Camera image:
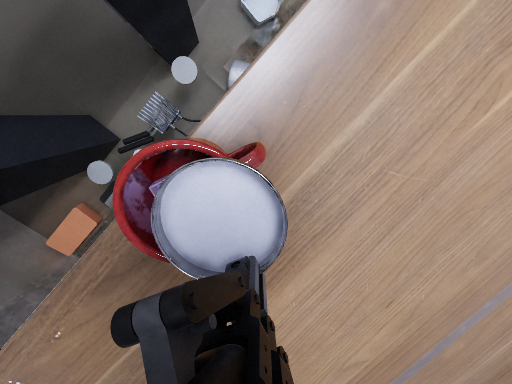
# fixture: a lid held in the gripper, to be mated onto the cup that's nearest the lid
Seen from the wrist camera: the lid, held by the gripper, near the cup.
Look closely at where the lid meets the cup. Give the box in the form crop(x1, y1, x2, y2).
crop(110, 10, 420, 320)
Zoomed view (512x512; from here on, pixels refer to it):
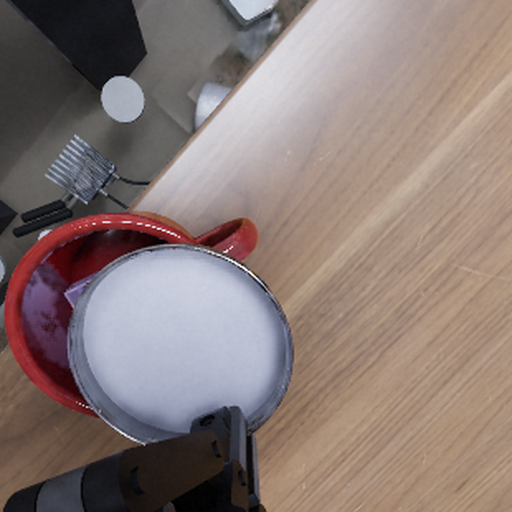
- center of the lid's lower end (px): (185, 344)
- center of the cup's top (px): (122, 325)
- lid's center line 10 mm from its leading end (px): (180, 354)
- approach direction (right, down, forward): [-0.14, -0.29, 0.95]
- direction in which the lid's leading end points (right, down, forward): [0.04, -0.30, 0.95]
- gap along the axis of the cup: 8.0 mm
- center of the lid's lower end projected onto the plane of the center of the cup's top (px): (185, 336)
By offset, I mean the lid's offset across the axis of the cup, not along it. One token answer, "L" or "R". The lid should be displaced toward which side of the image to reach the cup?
L
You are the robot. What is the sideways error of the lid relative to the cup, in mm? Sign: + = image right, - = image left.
+26.3 mm
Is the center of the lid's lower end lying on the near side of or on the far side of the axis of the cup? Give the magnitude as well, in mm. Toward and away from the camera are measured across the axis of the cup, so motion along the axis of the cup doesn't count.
far side, 0.8 mm
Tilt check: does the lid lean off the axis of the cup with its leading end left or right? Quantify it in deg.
right, 10°
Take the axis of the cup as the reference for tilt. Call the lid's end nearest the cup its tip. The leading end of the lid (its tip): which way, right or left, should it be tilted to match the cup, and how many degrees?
Left, 10°
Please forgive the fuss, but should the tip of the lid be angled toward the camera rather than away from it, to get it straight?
No
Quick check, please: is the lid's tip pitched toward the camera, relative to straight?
Yes
